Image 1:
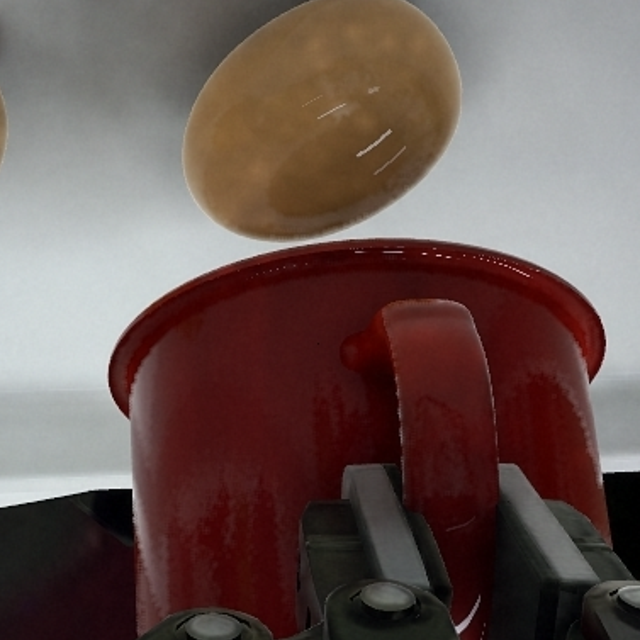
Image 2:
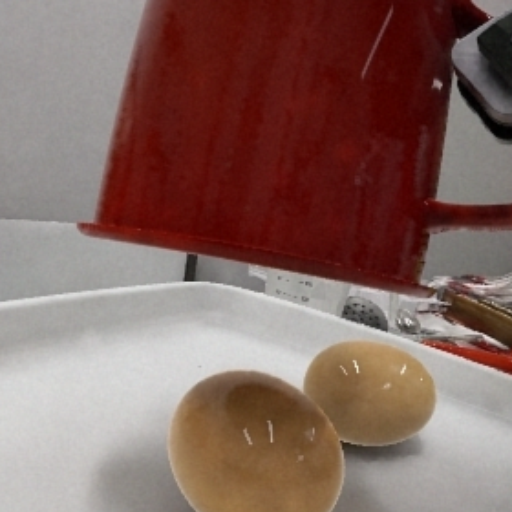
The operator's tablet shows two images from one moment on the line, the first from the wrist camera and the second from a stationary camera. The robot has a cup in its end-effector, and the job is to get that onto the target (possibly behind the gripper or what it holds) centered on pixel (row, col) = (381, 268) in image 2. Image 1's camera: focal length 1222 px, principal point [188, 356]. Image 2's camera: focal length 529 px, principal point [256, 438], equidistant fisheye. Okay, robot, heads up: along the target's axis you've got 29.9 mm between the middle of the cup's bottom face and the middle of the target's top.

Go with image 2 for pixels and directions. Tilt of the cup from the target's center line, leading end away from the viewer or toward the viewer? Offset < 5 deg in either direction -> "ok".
ok
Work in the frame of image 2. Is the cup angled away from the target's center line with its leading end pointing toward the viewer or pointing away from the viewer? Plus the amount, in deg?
3 deg toward
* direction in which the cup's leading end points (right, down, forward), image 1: [-0.02, -0.89, 0.46]
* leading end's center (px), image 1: [348, 362]
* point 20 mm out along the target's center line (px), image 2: [283, 307]
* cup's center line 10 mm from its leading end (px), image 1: [353, 410]
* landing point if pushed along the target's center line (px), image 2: [238, 370]
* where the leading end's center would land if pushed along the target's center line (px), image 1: [329, 233]
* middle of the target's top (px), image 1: [342, 204]
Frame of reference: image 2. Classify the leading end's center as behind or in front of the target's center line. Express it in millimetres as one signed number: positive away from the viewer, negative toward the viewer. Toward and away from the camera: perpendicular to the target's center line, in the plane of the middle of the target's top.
5.2
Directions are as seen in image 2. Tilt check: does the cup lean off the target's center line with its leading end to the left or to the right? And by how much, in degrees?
0 deg
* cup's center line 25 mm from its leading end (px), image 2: [275, 168]
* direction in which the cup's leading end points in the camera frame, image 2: [-0.18, 0.92, 0.35]
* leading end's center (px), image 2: [257, 261]
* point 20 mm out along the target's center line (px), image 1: [356, 291]
